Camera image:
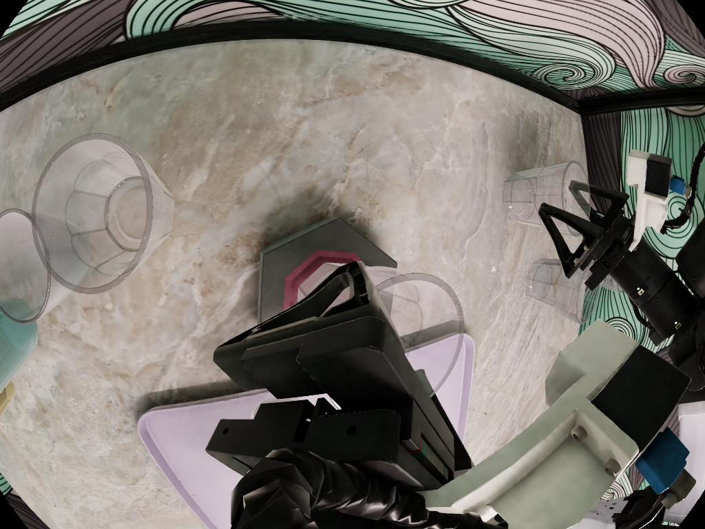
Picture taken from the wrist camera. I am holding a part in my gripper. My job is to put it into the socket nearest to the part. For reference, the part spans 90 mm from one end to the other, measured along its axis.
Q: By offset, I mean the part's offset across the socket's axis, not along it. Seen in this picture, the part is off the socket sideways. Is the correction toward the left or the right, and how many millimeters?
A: Toward the left, 2.1 mm
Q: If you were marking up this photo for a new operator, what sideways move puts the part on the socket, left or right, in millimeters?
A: Left, 2.1 mm
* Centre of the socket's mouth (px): [331, 299]
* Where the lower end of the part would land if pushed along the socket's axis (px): [334, 301]
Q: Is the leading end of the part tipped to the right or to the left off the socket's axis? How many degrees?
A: 4 deg left
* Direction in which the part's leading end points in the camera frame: [-0.42, -0.18, 0.89]
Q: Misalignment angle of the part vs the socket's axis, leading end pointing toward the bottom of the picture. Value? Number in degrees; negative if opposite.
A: -2
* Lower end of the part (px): [336, 303]
